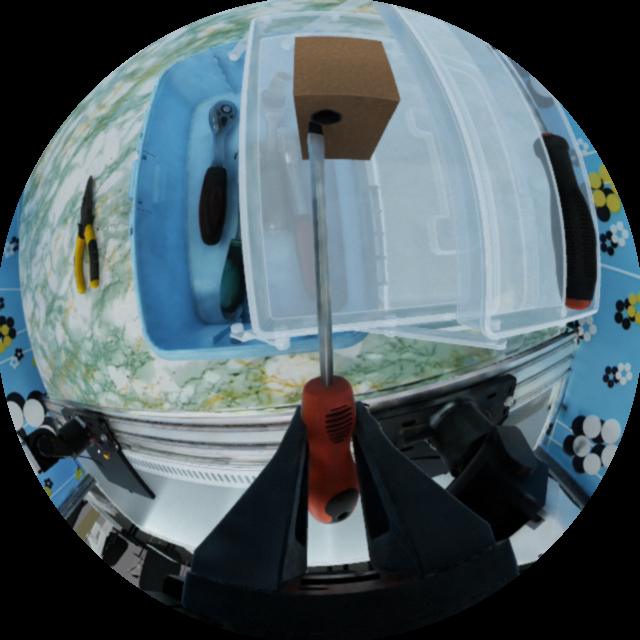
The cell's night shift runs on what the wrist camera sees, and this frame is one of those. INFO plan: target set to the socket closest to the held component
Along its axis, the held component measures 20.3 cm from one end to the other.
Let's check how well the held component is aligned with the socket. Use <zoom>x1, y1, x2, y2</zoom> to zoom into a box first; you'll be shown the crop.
<zoom>270, 90, 370, 190</zoom>
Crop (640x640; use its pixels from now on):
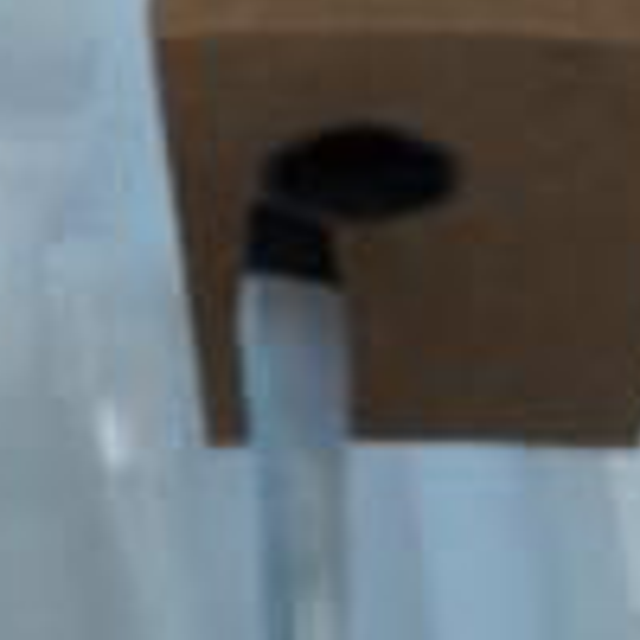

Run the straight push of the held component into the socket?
Not yet. Move the held component 5 mm right. Then push it straight in.

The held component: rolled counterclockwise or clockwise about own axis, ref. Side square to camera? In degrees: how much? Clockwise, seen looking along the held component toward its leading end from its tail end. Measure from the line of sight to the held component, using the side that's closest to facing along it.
Clockwise, 25.8°

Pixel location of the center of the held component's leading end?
[287, 213]

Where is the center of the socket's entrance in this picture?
[362, 178]

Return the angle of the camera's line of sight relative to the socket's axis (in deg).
50.8°

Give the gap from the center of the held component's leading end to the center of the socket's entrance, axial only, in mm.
3 mm

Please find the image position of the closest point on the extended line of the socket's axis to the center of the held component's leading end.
[364, 209]

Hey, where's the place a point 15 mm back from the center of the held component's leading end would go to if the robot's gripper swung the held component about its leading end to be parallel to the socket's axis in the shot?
[295, 408]

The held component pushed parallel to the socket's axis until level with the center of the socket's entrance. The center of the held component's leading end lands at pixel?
[286, 182]
